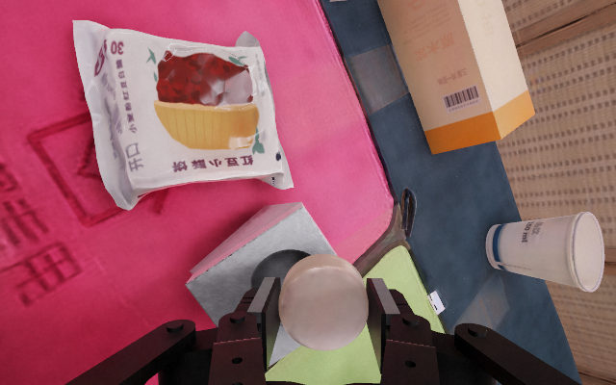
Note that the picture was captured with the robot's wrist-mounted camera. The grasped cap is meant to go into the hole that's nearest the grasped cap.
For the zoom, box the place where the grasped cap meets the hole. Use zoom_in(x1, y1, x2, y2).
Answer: zoom_in(160, 125, 420, 385)
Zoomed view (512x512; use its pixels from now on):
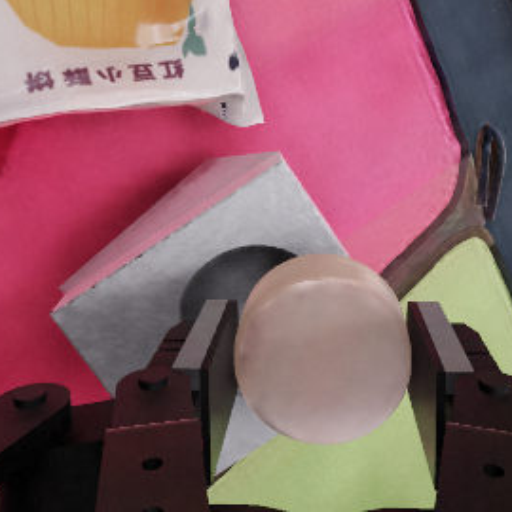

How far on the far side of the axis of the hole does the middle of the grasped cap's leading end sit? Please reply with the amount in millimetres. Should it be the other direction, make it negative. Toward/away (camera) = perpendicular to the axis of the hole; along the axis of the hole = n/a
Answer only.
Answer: -0.1

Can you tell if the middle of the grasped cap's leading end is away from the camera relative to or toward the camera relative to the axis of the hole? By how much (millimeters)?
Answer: toward, 0.1 mm

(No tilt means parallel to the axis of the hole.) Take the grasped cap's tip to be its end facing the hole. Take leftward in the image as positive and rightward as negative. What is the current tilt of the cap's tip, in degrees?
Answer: -7°

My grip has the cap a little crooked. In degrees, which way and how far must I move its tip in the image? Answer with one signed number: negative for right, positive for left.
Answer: 7°

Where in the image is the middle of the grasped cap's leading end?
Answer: (322, 333)

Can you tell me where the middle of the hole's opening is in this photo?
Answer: (256, 321)

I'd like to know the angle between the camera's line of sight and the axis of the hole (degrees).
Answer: 22 deg

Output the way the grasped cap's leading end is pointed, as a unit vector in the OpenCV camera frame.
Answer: [0.06, -0.11, 0.99]

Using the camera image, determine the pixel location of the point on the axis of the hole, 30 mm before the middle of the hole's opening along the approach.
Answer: (258, 375)

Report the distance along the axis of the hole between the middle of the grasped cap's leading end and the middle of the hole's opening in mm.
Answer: 14.3 mm

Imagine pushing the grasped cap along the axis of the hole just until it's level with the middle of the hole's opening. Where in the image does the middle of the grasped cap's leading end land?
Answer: (316, 311)
